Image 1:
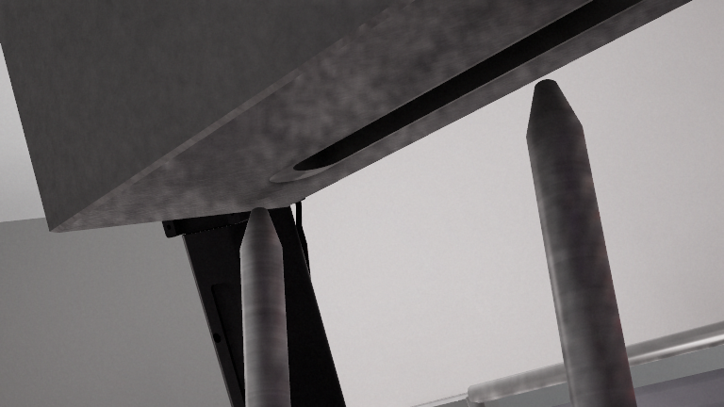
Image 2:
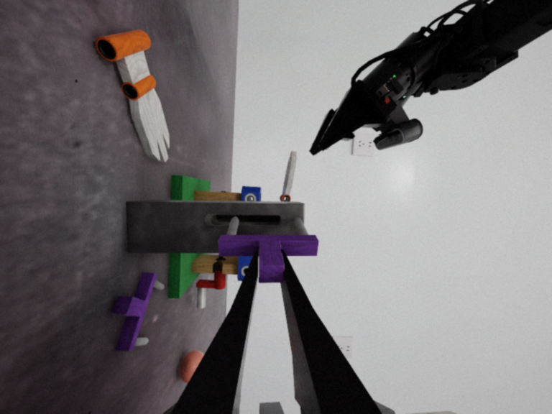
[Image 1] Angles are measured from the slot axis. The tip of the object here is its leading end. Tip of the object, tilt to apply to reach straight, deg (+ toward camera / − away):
12°

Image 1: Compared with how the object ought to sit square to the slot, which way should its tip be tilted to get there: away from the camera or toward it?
Toward it

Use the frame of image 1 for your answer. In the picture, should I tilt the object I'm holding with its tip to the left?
Yes

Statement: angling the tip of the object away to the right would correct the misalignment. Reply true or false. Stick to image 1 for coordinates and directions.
false

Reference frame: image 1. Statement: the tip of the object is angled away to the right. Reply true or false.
true

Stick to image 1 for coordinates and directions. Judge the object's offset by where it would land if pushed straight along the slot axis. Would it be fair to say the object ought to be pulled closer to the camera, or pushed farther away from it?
pulled

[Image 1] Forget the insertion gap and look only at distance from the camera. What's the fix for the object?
Move it toward the camera.

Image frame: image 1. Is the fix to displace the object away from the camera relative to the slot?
No

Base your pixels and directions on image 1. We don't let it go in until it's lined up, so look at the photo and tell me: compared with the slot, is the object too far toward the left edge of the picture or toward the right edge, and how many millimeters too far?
Toward the left edge, 14.7 mm

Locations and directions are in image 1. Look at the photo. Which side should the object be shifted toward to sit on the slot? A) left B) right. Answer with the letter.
B
